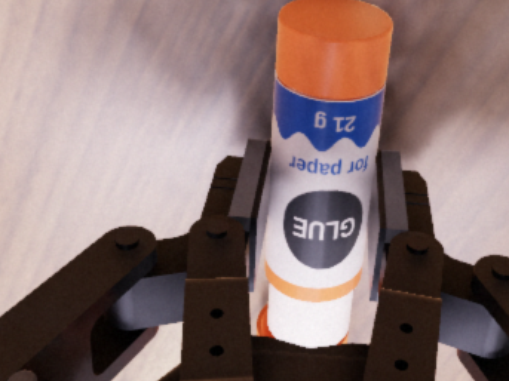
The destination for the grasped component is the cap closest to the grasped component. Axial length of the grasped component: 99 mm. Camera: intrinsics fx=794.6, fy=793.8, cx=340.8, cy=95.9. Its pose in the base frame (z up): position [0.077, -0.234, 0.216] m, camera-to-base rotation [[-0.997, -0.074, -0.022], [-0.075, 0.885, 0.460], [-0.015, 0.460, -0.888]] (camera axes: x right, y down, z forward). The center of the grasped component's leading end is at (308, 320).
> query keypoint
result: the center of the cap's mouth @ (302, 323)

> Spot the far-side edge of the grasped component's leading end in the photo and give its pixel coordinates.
(310, 292)
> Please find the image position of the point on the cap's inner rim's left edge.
(260, 320)
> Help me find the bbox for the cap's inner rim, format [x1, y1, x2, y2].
[261, 294, 343, 354]
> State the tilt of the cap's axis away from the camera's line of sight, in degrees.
47°
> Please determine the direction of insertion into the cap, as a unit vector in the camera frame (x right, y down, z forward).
[-0.08, 0.89, 0.46]
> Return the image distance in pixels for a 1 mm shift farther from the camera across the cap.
2.4
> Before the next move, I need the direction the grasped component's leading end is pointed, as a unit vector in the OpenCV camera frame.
[-0.09, 0.88, 0.47]
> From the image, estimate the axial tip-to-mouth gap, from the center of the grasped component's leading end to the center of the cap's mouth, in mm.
2 mm
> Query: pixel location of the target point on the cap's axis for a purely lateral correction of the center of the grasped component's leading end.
(303, 319)
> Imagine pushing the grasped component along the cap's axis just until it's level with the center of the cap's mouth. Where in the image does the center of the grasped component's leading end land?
(308, 324)
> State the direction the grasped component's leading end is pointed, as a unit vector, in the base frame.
[0.01, 1.00, -0.02]
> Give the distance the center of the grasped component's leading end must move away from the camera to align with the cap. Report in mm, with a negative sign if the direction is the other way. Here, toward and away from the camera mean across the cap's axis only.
0
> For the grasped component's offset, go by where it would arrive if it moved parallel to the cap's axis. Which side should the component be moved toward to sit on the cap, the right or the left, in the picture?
left
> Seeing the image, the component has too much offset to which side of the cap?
The right
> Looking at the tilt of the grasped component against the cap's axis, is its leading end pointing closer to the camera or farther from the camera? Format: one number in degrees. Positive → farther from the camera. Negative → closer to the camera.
+1
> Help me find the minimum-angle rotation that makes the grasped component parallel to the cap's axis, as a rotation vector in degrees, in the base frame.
[1, 0, 1]
